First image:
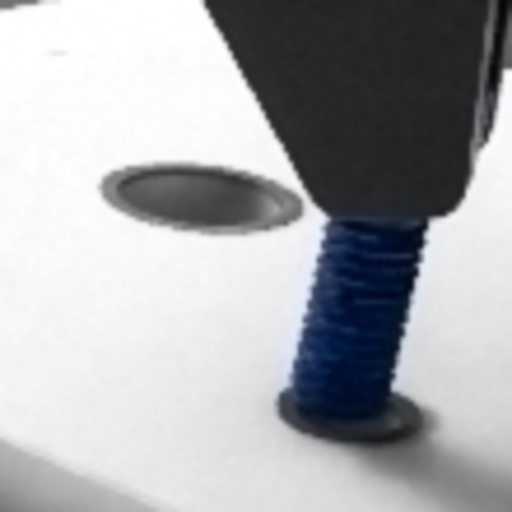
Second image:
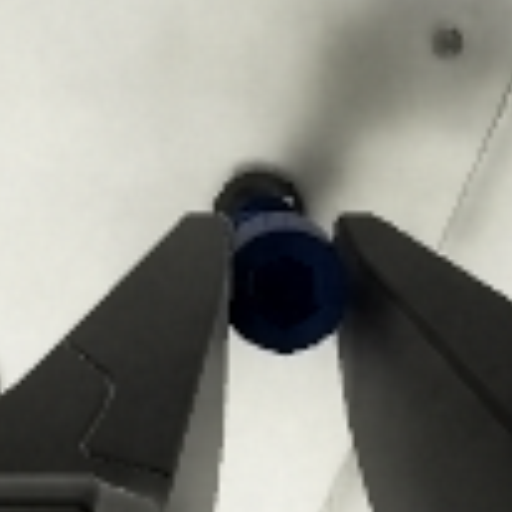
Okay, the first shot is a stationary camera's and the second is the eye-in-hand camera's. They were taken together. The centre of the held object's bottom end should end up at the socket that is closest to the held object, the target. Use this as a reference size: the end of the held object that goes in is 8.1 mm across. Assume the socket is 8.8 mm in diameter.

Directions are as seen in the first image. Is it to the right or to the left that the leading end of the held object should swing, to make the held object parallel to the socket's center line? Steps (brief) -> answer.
Leading end at [336, 401]
10 mm back along its center line: [362, 287]
If it were straight, that would be at [351, 286]
The difference has a component of 10.9 px to the right
At about 12.76 px/mm, that's 10.9 / 12.76 = 0.9 mm
Its tail end leans asin(0.9 / 10) = 5° that way, so its leading end points to the left
=> right
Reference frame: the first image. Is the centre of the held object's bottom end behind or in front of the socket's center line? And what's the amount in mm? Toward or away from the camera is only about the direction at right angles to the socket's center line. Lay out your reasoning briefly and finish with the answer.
The first image: leading end at [336, 401], socket at [348, 410]
The second image: leading end at [266, 226], socket at [258, 216]
Let g be the gap along the axis, d the offset away from the first image's camera, and s the offset to the right in the first image
s ≈ -1.0 mm
In the first image it looks 0.6 mm out along the axis: 0.9 g + 0.43 d = 0.6
In the second image it looks 0.5 mm across the axis (right is positive): -0.99 d + 0.16 s = 0.5
Solving: g = 1.0 mm, d = -0.7 mm
=> 0.7 mm in front
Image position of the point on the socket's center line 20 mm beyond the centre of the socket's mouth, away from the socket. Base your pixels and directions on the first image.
[379, 178]
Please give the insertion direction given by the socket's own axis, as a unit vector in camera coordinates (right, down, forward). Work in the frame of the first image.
[-0.11, 0.96, 0.26]
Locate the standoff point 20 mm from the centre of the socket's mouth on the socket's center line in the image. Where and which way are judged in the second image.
[274, 272]
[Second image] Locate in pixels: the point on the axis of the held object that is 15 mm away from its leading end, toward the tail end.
[275, 257]
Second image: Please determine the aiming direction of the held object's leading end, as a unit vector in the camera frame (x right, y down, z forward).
[-0.01, -0.06, 1.00]
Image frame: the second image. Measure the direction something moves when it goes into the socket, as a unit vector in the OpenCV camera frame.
[-0.04, -0.15, 0.99]
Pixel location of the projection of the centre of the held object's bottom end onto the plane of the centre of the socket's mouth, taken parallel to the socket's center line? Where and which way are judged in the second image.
[265, 223]
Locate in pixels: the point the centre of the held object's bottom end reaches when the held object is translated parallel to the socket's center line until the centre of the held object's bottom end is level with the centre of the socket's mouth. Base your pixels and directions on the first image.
[335, 412]
